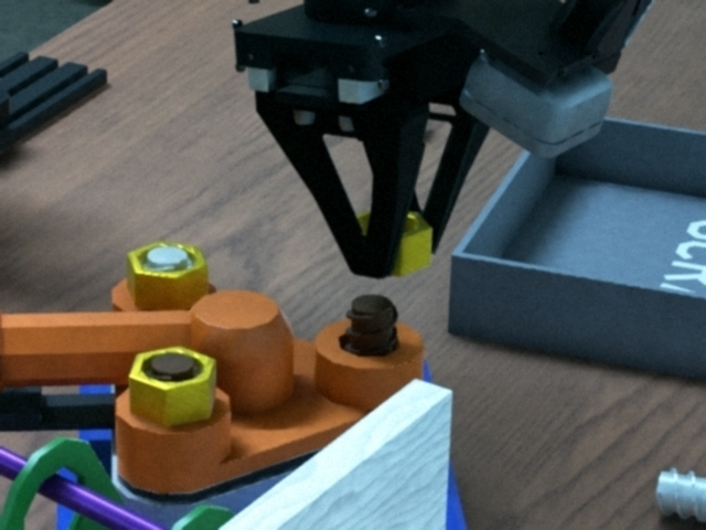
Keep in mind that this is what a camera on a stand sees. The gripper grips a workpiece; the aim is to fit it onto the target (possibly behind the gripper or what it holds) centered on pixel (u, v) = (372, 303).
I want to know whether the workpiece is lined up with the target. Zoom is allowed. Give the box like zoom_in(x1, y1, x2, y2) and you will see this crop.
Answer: zoom_in(330, 210, 460, 340)
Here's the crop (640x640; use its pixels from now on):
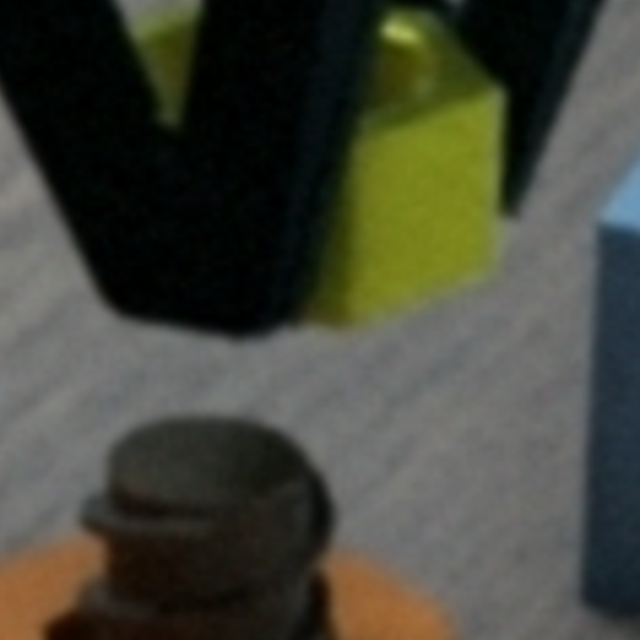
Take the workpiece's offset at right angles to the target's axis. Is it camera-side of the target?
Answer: No.
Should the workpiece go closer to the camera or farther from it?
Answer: Closer
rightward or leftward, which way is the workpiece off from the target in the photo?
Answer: rightward
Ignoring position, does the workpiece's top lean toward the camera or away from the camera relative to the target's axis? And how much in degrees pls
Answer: Away, 5 deg
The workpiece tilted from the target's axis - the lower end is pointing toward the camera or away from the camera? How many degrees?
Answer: Toward, 5 deg
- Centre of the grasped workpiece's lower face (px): (282, 254)
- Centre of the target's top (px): (209, 458)
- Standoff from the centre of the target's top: 16 mm
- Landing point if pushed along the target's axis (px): (275, 442)
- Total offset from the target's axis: 6 mm
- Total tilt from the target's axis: 5 deg
